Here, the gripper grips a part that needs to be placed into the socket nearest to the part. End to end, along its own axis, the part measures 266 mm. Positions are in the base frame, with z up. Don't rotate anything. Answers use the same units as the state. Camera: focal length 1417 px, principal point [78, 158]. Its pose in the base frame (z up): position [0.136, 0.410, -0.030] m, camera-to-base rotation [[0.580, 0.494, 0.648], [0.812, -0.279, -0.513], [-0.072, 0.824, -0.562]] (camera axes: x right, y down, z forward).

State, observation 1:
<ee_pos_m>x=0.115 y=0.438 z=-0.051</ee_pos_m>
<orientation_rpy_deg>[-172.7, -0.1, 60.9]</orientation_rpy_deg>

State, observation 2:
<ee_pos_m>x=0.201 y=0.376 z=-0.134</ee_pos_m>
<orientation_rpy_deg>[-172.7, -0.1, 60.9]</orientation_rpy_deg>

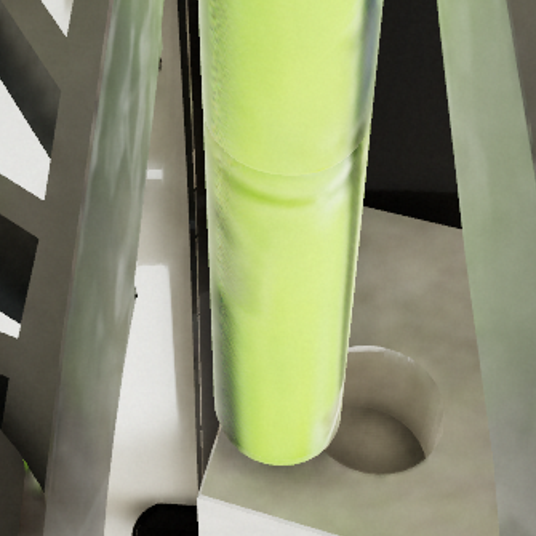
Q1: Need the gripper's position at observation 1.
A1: x=0.115 y=0.438 z=-0.051
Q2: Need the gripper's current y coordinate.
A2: 0.376 m
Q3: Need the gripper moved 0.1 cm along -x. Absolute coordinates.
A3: x=0.200 y=0.376 z=-0.134
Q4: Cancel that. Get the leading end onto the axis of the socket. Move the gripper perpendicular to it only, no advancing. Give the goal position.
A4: x=0.208 y=0.388 z=-0.137
